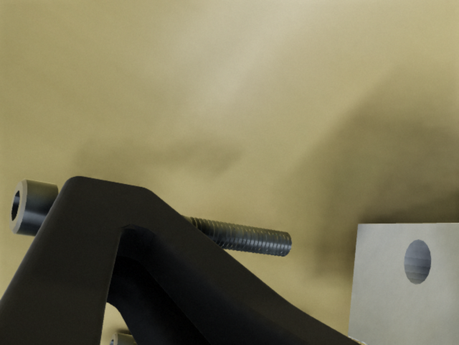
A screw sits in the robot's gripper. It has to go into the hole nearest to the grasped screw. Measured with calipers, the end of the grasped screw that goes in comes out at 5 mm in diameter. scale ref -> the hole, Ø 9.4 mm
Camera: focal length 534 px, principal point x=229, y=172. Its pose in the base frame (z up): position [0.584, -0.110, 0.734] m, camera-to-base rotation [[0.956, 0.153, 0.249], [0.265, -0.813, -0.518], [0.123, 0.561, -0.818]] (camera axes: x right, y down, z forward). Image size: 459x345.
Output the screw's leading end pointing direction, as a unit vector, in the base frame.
[0.95, -0.20, -0.23]
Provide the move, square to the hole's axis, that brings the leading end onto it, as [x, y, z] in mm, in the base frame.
[0.0, 1.2, 1.7]
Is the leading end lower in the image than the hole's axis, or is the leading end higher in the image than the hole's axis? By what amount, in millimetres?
0 mm
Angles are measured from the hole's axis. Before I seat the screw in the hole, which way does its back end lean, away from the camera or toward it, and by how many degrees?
Toward the camera, by 18 degrees.
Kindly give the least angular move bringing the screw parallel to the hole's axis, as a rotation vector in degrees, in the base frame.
[0, -13, 12]
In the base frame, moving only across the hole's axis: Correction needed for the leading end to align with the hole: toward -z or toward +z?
+z
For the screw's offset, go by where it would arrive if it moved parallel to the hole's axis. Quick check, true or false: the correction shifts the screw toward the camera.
True
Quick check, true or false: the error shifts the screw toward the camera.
False
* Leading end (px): x=285, y=244
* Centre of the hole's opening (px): x=417, y=261
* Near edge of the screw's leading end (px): x=293, y=245
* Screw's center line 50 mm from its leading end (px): x=27, y=207
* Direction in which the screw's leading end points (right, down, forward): [0.83, 0.18, 0.53]
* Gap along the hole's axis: 29 mm
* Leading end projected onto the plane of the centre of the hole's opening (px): x=411, y=260
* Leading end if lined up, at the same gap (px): x=289, y=245
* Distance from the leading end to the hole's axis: 2 mm
